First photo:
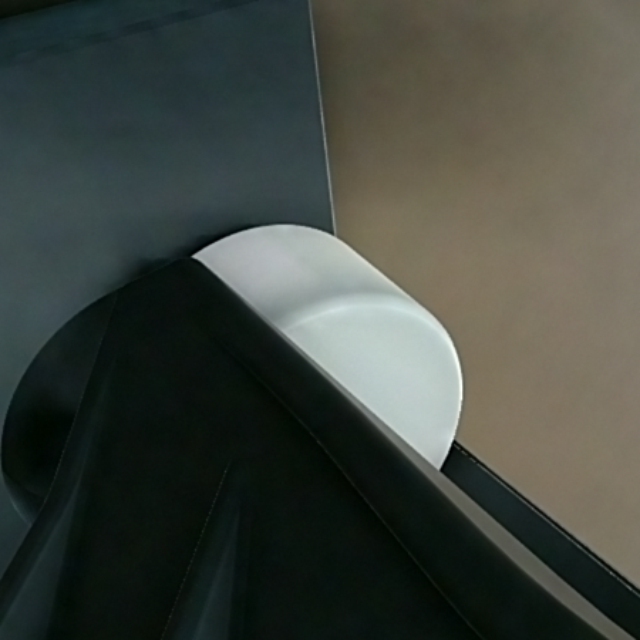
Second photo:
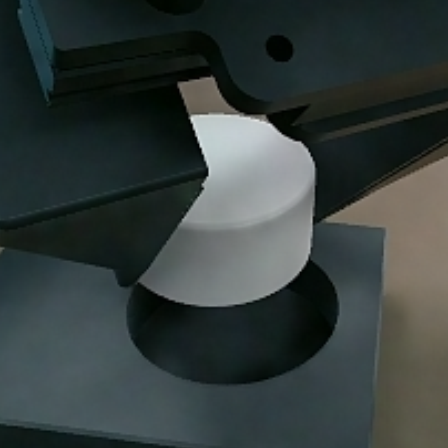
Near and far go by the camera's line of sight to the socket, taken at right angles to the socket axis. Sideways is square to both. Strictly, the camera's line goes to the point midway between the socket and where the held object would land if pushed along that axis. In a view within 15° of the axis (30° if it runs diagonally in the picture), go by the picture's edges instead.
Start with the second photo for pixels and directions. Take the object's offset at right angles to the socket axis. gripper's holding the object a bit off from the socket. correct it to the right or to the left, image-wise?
to the right
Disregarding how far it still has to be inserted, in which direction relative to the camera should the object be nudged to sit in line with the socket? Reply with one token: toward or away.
toward
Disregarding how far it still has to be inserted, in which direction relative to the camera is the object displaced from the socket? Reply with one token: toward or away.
away
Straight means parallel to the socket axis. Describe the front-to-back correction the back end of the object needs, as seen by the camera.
Leaning away from the camera
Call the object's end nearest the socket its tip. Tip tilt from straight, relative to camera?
3.7° away from the camera.
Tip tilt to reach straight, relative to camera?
3.7° toward the camera.
